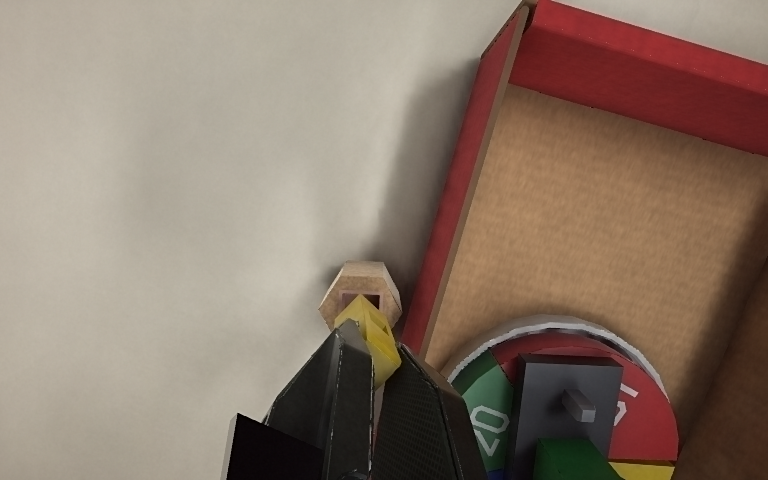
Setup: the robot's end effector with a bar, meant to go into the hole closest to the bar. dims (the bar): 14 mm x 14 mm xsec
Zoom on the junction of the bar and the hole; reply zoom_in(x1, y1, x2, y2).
zoom_in(330, 270, 430, 370)
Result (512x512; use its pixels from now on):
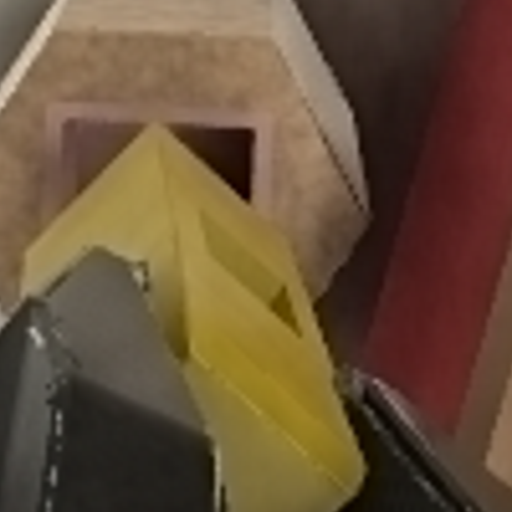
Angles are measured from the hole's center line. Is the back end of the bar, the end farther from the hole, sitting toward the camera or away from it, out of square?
Toward the camera
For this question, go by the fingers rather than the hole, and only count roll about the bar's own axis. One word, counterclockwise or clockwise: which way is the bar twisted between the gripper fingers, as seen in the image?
clockwise
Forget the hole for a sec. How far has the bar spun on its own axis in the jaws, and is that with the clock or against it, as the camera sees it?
15.0 degrees with the clock
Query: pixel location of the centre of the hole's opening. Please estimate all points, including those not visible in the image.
[155, 215]
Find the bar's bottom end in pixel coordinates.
[156, 247]
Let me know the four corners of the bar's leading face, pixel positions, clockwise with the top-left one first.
[154, 117], [289, 241], [158, 375], [21, 254]
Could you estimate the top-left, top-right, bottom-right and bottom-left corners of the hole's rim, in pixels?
[63, 118], [256, 127], [246, 310], [56, 301]
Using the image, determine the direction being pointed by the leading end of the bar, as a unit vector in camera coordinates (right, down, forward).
[-0.12, -0.12, 0.99]
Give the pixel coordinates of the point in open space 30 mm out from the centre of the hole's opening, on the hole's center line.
[126, 396]
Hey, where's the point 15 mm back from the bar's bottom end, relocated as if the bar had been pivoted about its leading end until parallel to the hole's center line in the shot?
[143, 335]
